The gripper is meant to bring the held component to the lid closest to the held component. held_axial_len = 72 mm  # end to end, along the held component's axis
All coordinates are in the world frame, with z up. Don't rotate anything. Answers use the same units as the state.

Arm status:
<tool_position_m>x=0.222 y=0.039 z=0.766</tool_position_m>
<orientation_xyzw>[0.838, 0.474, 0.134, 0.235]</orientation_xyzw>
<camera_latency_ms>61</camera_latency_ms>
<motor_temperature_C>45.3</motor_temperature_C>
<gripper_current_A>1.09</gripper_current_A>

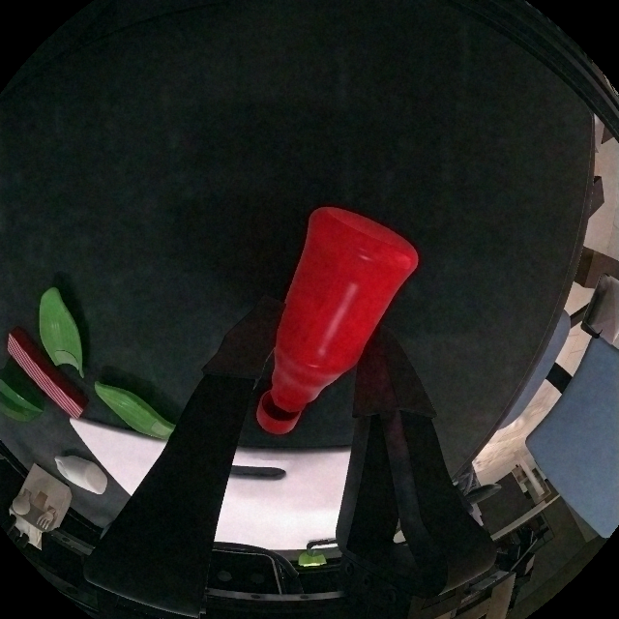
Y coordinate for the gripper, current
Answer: 0.039 m
